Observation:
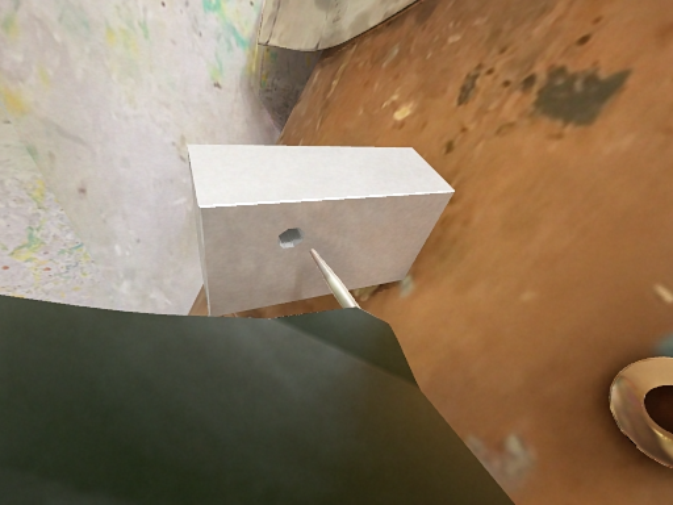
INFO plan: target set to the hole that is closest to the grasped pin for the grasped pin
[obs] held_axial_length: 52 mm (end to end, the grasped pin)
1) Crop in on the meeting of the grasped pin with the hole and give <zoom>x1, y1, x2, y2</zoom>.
<zoom>230, 180, 370, 320</zoom>
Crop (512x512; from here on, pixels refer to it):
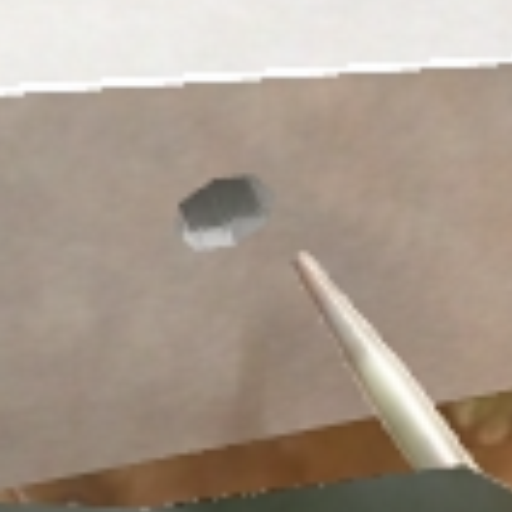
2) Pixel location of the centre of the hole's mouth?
(224, 212)
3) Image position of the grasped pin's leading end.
(295, 254)
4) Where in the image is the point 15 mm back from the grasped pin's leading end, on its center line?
(386, 383)
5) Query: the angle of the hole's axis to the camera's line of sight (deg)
48
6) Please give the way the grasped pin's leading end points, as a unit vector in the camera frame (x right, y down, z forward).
[-0.56, -0.77, 0.31]
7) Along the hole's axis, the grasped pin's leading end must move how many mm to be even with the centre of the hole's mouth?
4.3 mm
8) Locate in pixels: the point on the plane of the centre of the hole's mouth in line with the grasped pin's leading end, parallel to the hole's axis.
(280, 221)
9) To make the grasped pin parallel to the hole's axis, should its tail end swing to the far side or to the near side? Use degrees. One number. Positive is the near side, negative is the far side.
17
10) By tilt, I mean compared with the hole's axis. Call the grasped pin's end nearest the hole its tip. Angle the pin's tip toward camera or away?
away
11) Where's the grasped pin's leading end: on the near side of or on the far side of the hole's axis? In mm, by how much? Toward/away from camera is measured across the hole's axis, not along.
4.2 mm to the far side
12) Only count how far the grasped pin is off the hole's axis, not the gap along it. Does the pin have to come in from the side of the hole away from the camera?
Yes
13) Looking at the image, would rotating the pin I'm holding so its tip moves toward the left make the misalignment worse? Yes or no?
Yes
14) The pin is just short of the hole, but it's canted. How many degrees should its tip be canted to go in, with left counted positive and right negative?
-10°
